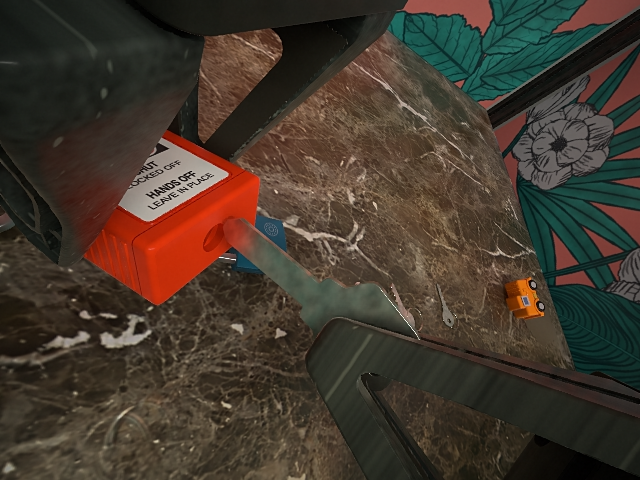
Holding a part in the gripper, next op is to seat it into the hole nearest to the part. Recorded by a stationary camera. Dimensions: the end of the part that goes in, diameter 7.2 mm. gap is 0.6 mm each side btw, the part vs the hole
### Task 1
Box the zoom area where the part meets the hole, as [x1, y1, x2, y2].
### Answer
[170, 130, 320, 280]
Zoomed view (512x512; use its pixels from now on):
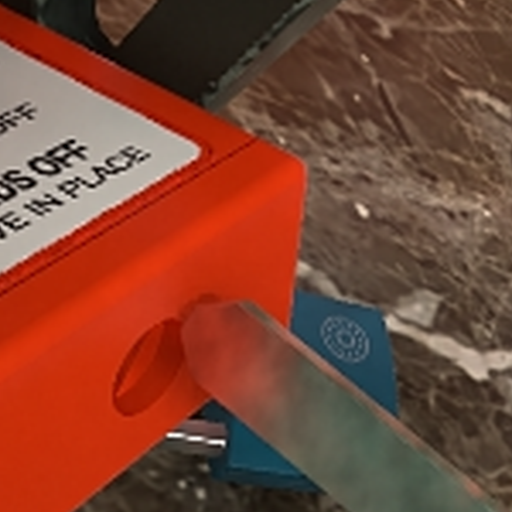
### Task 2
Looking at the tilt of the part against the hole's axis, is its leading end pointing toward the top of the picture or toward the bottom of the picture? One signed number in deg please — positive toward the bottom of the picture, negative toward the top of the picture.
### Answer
-9
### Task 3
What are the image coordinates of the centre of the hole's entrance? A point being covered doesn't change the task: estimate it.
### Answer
(151, 367)
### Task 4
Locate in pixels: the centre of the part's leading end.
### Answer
(193, 316)
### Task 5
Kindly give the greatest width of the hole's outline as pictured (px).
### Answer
111 px
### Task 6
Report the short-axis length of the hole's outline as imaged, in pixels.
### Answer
53 px
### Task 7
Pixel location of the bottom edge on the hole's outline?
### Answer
(121, 415)
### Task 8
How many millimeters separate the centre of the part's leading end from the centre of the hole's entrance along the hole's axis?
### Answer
1 mm
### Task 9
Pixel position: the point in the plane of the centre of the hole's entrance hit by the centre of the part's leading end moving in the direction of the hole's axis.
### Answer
(180, 308)
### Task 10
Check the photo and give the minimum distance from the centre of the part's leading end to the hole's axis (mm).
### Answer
5 mm
